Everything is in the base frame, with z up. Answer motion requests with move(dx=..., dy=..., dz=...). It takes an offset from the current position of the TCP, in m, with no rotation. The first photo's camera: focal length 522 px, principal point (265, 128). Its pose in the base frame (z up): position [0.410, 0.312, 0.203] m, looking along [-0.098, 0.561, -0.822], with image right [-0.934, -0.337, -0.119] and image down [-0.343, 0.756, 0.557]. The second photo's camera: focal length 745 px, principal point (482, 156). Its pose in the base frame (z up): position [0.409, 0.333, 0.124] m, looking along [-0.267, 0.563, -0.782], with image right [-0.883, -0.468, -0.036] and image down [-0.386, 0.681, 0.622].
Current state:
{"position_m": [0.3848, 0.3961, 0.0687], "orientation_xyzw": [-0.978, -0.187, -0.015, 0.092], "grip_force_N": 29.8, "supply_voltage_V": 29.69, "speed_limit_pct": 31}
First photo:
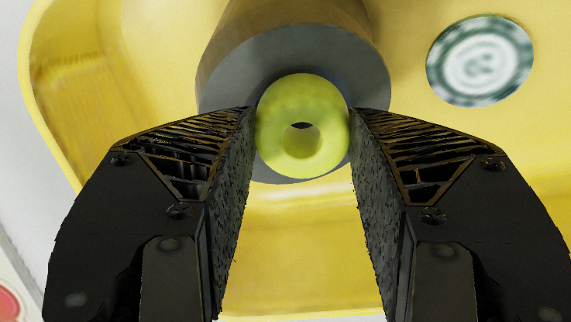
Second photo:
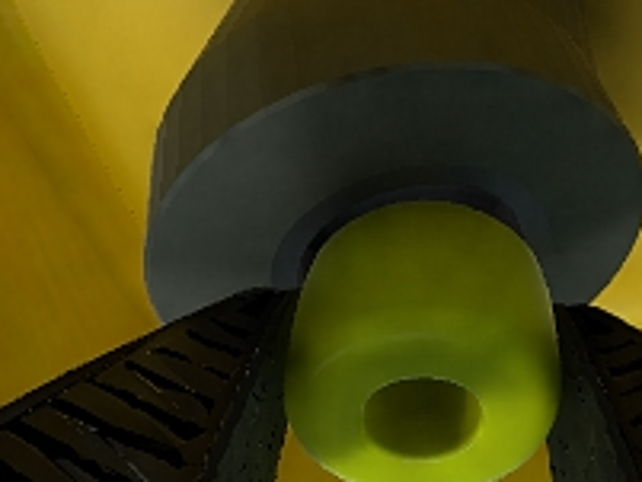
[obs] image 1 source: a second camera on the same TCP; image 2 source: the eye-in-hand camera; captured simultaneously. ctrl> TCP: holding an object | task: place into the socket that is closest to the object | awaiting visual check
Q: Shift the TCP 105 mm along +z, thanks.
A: move(dx=0.0000, dy=0.0000, dz=0.1050)
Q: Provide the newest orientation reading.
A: [-0.978, -0.187, -0.015, 0.092]
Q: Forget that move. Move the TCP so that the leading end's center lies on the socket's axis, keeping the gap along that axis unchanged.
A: move(dx=-0.0028, dy=0.0060, dz=-0.0006)
